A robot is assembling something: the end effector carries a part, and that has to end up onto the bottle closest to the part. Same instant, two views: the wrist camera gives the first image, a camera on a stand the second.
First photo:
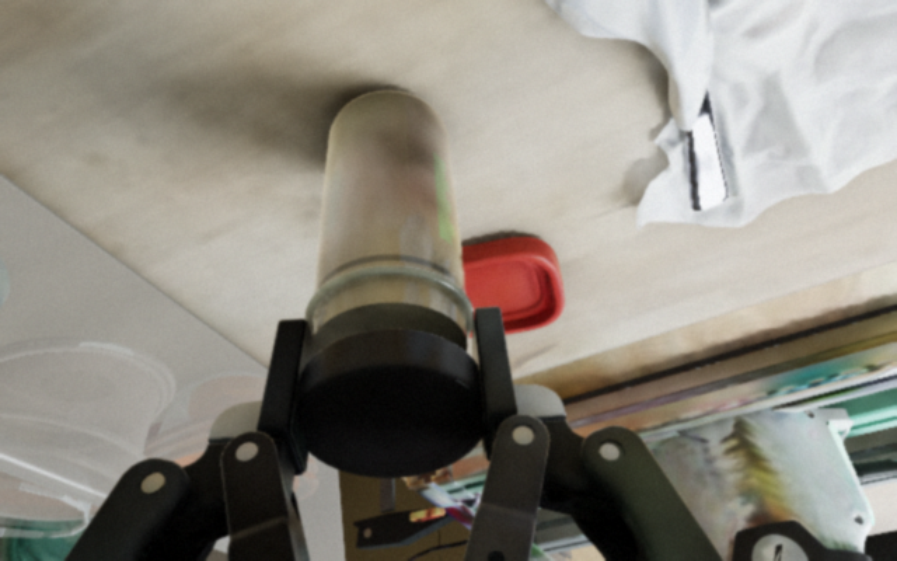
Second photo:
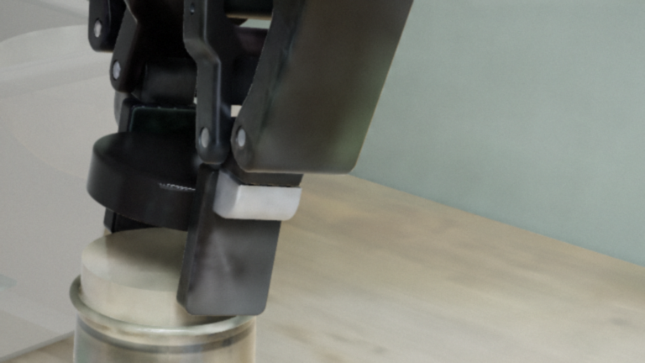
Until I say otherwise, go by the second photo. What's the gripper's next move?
Tilt the part's tail end 7° to the left and 3° nearer to the camera, pivoting on its leading end. Shift the part 3 mm to the left. Then guide it straight on.
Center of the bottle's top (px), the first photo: [390, 350]
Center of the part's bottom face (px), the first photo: [392, 392]
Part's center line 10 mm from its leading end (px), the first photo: [392, 423]
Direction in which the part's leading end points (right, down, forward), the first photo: [-0.06, -0.66, 0.75]
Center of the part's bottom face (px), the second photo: [182, 201]
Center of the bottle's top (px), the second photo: [168, 258]
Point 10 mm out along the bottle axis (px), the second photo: [170, 222]
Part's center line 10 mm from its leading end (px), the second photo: [189, 164]
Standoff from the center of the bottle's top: 15 mm
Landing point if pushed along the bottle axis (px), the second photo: [180, 257]
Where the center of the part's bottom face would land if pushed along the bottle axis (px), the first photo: [392, 345]

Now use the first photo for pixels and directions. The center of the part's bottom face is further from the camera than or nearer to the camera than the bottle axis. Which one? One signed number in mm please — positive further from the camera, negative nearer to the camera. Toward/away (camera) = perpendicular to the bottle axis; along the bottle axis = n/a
-3

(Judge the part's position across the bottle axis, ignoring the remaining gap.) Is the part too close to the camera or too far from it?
Too close
